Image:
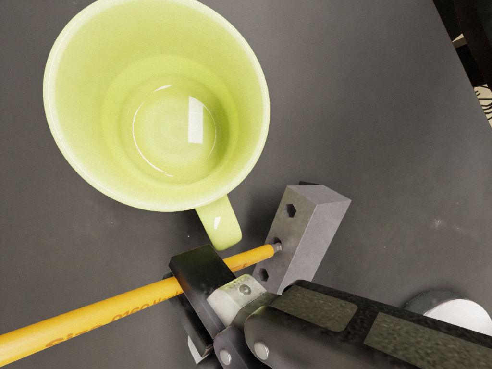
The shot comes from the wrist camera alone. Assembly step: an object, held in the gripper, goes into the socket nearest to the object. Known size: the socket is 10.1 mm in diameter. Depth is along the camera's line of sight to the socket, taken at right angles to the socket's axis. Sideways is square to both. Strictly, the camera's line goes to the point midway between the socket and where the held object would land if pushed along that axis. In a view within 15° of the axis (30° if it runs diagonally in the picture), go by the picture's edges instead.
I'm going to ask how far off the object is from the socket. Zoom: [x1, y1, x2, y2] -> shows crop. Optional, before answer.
[220, 190, 320, 290]
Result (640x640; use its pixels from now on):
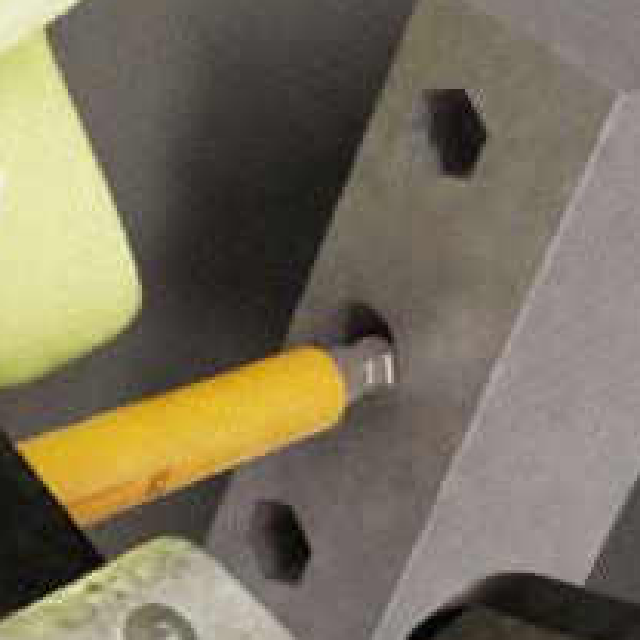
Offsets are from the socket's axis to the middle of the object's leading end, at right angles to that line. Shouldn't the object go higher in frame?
Yes
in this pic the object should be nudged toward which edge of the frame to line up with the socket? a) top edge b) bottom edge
a
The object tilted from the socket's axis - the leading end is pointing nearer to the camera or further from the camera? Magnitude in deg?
further, 1°
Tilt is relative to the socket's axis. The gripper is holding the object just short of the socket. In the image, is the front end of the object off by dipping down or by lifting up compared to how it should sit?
up
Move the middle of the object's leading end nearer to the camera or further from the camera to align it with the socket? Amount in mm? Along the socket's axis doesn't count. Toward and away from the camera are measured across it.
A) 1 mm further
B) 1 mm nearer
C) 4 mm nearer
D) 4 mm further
D
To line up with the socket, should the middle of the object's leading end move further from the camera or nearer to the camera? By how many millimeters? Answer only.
further, 4 mm
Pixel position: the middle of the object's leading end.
(385, 360)
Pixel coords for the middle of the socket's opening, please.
(357, 349)
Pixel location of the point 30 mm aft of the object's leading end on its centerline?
(174, 439)
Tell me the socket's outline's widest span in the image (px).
101 px
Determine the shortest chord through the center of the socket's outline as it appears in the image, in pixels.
72 px
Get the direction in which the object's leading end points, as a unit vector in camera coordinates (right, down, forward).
[0.72, -0.05, 0.70]
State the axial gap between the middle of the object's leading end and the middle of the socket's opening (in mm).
0 mm
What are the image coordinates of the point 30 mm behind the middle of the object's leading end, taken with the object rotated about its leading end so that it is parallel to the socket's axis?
(166, 422)
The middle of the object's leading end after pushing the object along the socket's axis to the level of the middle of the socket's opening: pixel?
(388, 359)
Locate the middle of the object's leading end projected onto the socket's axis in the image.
(354, 349)
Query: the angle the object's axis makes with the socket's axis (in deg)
3°
